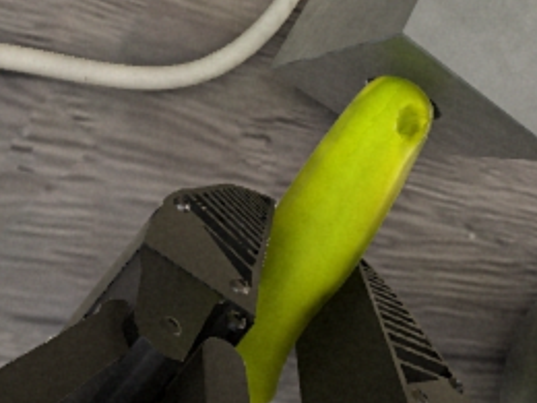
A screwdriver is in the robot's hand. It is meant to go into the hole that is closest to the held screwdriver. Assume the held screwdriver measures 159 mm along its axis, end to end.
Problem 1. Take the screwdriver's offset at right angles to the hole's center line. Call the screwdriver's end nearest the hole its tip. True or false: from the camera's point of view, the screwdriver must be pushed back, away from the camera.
True
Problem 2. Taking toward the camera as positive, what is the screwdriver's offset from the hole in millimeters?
15.8 mm
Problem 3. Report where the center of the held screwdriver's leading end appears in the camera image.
(410, 86)
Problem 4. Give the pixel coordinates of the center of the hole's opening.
(402, 99)
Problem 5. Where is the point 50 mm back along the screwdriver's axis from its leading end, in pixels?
(314, 237)
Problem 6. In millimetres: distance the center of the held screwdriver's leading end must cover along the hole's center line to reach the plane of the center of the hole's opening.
0.7 mm
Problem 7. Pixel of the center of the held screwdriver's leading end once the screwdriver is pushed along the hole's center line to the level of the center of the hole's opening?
(411, 84)
